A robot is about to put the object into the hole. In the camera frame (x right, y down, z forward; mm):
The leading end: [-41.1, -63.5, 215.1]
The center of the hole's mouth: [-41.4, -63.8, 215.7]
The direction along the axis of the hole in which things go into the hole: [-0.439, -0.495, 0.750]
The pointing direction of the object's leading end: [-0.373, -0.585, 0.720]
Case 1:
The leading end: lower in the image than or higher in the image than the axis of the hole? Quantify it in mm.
Higher, 0.1 mm
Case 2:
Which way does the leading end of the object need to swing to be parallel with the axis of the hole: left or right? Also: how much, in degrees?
Left, 4 deg
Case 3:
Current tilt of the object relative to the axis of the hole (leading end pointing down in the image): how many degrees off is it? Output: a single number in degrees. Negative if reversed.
-5
